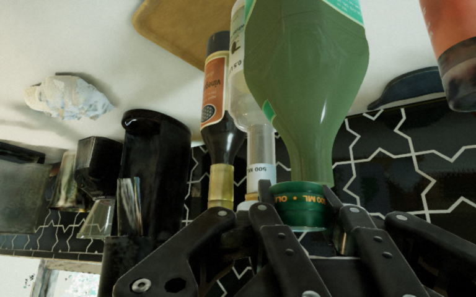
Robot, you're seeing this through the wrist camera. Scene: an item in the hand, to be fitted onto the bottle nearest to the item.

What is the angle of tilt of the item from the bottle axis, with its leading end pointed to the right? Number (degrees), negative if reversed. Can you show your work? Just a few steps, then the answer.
Leading end at x=295, y=187
20 mm back along its center line: x=297, y=223
If it were straight, that would be at x=297, y=223
The difference has a component of 0.2 px to the left
At about 1.87 px/mm, that's 0.2 / 1.87 = 0.1 mm
Its rear end leans asin(0.1 / 20) = 0° that way
Final answer: 0

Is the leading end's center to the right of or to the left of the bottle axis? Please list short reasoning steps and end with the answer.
Leading end at x=295, y=187, bottle at x=312, y=186
Gap along the axis ≈ 3.1 mm
Pushed straight on, it lands at x=295, y=182
Its miss has a component of 16.8 px to the left
Scale that way ≈ 1.73 px/mm
Offset = 16.8 / 1.73 = 9.7 mm
Final answer: Left
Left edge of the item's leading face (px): x=268, y=188
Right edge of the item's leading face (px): x=324, y=186
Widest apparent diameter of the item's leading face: 55 px
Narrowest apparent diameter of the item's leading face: 13 px
